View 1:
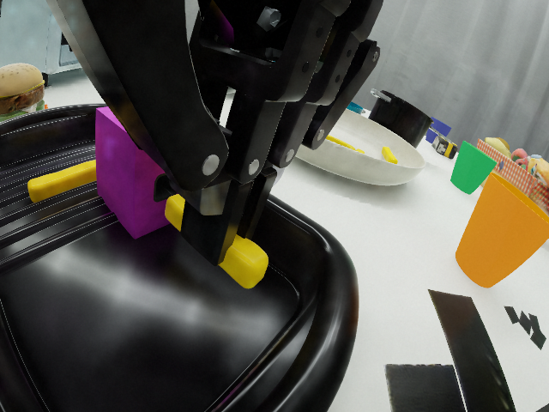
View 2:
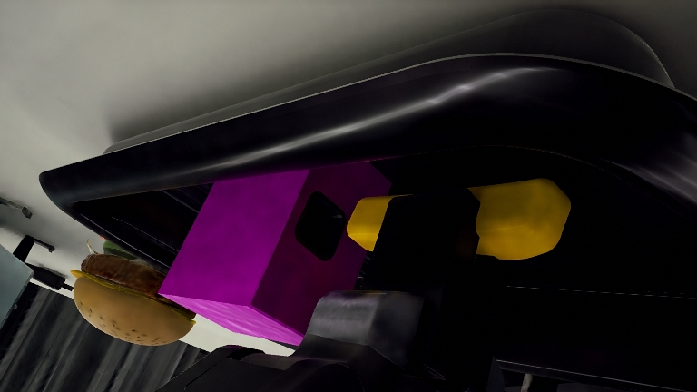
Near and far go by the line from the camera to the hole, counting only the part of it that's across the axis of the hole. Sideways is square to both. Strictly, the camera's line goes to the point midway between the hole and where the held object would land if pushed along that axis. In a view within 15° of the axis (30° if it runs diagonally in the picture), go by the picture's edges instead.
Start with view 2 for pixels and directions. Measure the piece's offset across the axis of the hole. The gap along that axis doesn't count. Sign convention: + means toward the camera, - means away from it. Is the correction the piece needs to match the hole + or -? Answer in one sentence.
The correction is +.
